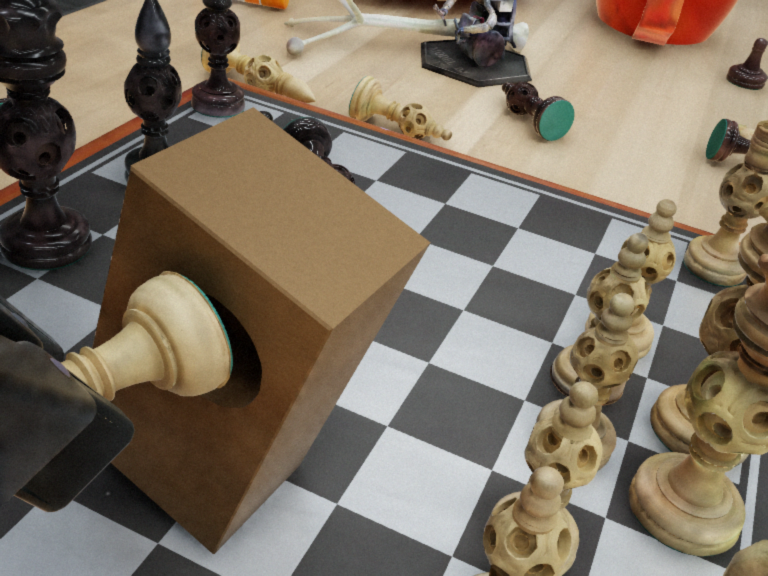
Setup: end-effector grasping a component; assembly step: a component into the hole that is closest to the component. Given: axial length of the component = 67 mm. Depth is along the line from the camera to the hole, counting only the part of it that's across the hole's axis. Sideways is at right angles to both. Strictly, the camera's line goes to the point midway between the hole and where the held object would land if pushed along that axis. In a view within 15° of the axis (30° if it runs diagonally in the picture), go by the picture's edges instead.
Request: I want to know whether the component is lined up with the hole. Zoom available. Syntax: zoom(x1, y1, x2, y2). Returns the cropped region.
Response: zoom(0, 120, 340, 460)
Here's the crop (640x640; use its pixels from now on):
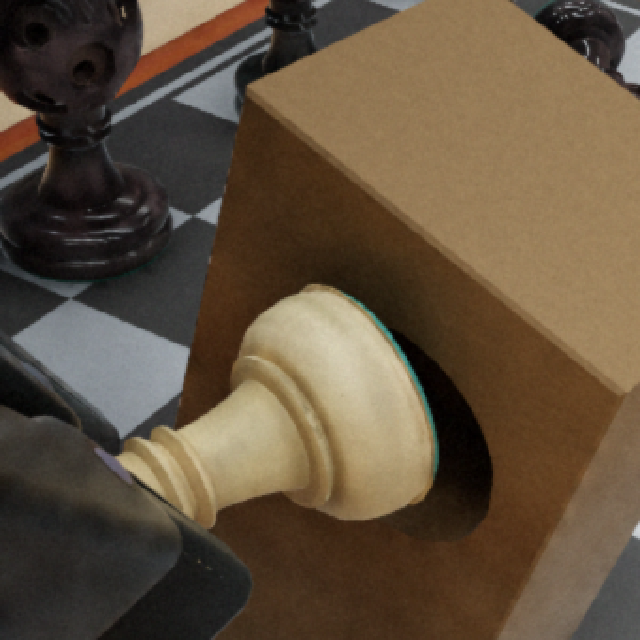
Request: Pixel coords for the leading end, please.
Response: [368, 392]
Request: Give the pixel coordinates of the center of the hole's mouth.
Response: [389, 431]
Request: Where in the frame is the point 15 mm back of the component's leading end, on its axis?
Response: [260, 446]
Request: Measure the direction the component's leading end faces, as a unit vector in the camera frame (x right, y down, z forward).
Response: [0.69, -0.38, 0.61]
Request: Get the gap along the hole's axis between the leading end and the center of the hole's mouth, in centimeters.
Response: 0.38
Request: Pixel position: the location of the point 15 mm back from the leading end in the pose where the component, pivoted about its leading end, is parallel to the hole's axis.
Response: [278, 457]
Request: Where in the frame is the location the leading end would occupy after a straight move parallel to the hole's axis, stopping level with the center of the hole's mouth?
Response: [389, 377]
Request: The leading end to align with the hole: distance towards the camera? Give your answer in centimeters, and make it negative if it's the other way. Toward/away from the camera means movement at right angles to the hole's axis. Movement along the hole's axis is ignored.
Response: -0.70
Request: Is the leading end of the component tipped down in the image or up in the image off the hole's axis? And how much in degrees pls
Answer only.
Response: 9° down
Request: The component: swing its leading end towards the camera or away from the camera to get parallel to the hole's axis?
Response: Away
